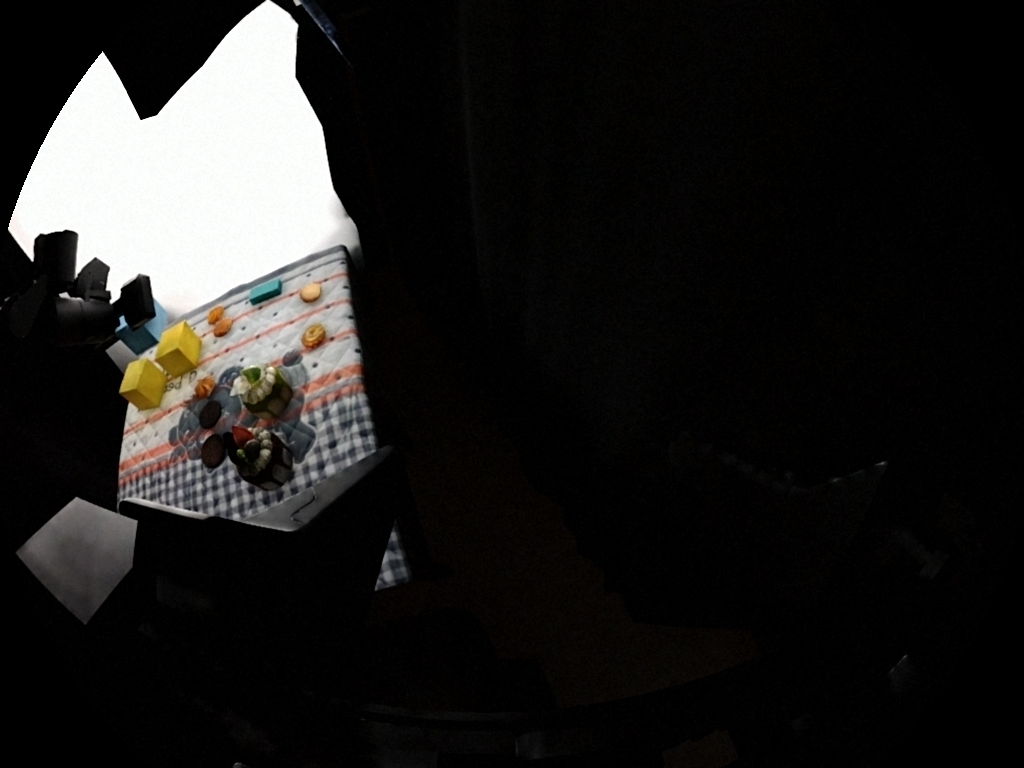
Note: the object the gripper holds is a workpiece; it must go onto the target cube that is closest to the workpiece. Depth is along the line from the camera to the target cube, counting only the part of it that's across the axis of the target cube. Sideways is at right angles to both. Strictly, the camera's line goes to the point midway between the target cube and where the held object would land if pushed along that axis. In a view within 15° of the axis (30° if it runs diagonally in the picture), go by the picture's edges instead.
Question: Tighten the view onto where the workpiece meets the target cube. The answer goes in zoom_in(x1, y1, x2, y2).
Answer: zoom_in(110, 310, 220, 420)
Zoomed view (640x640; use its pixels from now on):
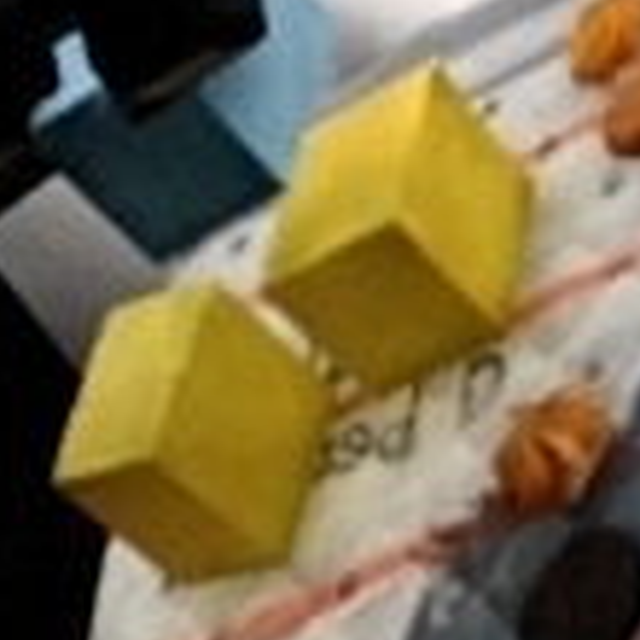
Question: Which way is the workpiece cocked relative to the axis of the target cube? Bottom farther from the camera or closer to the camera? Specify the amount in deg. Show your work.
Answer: If it were straight, the workpiece would be seen about 65° from end-on
It's seen about 64° from end-on
Its top leans 65 - 64 = 1° closer to the camera, so its bottom points farther from the camera
So: 1° farther
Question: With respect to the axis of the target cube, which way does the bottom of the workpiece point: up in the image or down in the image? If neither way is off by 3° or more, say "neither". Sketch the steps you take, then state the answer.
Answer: Bottom at (246, 144)
20 mm back along its center line: (203, 100)
If it were straight, that would be at (204, 98)
The difference has a component of 1.5 px down in the image
At about 3.65 px/mm, that's 1.5 / 3.65 = 0.4 mm
Its top leans asin(0.4 / 20) = 1° that way, so its bottom points up in the image
So: neither
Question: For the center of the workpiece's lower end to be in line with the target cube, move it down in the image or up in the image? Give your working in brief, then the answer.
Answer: Bottom at (246, 144), target cube at (343, 173)
Gap along the axis ≈ 34.0 mm
Pushed straight on, it lands at (316, 217)
Its miss has a component of 50.1 px down in the image
Scale that way ≈ 3.45 px/mm
Offset = 50.1 / 3.45 = 14.5 mm
So: Up
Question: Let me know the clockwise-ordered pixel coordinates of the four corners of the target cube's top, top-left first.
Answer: (296, 134), (435, 57), (395, 217), (254, 293)
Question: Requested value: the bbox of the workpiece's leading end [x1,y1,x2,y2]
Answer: [156, 21, 339, 271]
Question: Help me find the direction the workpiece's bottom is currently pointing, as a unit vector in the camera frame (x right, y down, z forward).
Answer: [-0.03, 0.49, 0.87]
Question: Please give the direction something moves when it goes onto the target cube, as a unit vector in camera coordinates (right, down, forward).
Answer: [-0.02, 0.51, 0.86]
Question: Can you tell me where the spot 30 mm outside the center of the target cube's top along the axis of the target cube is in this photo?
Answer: (283, 108)
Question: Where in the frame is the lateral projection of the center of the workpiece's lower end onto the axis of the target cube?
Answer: (275, 99)
